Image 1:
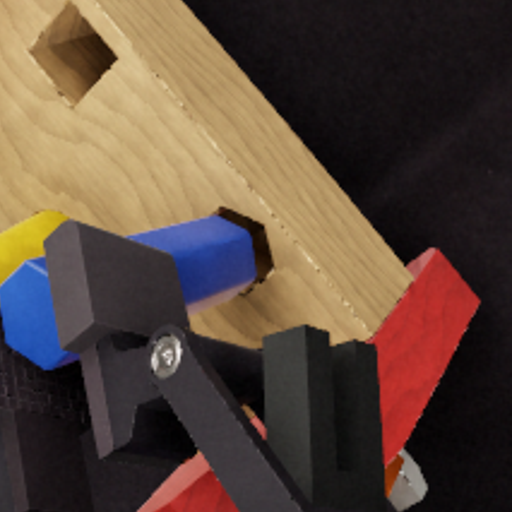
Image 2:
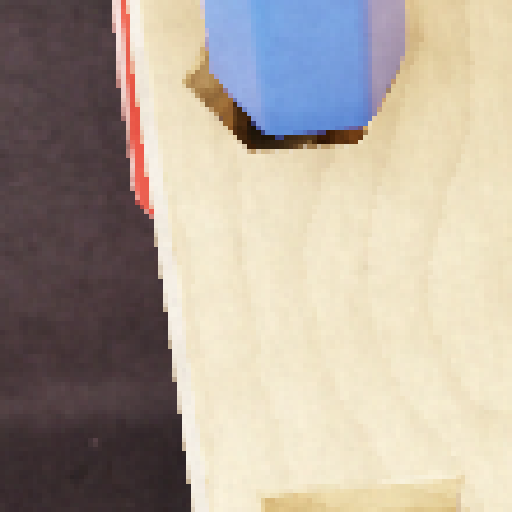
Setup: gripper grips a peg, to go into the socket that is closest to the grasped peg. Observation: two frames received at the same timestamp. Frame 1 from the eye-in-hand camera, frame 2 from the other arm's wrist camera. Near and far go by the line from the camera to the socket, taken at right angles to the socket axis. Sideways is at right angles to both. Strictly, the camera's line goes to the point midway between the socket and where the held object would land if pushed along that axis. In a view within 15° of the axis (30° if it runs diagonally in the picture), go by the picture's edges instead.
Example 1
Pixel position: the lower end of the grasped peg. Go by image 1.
(222, 257)

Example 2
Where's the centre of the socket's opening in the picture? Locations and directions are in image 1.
(233, 251)

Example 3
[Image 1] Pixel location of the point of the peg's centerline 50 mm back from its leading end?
(51, 311)

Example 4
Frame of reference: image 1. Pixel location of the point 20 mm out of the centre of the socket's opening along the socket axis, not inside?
(184, 289)

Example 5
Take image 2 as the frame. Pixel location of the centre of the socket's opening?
(290, 75)

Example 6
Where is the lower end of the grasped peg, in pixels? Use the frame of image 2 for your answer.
(308, 58)

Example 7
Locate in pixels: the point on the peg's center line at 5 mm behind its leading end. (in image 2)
(305, 24)

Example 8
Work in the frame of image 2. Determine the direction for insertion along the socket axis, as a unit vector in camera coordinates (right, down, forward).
[-0.07, 0.44, 0.89]

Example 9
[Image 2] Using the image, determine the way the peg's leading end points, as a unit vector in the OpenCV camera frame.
[-0.04, 0.26, 0.96]

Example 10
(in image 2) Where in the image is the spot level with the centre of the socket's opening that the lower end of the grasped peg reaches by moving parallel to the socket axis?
(308, 77)

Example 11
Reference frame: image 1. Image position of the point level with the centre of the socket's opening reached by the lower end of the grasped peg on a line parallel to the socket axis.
(226, 253)

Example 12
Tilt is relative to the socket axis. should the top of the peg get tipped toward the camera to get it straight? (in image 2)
no
